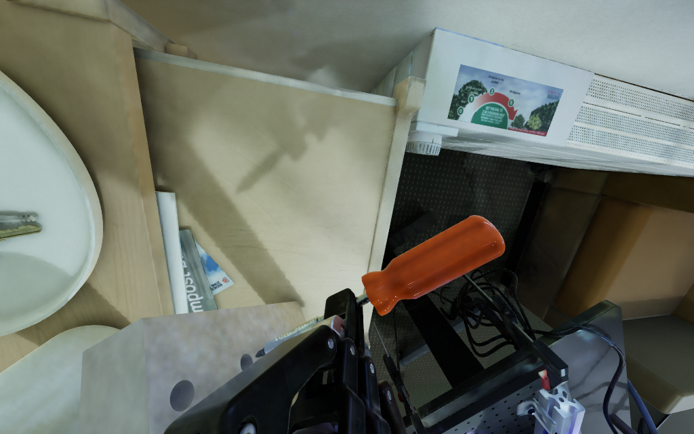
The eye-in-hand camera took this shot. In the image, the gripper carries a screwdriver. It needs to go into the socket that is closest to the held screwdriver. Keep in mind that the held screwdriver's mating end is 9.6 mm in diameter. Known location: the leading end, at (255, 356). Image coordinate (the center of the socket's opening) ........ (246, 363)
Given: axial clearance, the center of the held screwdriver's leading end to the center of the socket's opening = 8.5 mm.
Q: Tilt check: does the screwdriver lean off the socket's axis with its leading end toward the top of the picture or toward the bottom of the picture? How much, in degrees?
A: up, 1°
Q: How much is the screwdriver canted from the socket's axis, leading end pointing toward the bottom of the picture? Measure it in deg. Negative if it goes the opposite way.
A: -1
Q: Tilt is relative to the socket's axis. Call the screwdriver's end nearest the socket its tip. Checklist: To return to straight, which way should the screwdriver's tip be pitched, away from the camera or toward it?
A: The tip should be pitched 8° toward the camera.
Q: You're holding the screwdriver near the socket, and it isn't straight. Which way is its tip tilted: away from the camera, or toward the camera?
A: away
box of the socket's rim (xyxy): [240, 353, 253, 373]
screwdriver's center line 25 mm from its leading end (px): (281, 342)
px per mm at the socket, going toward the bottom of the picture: 1.4
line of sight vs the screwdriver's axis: 46°
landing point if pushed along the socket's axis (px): (246, 361)
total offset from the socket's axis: 1 mm
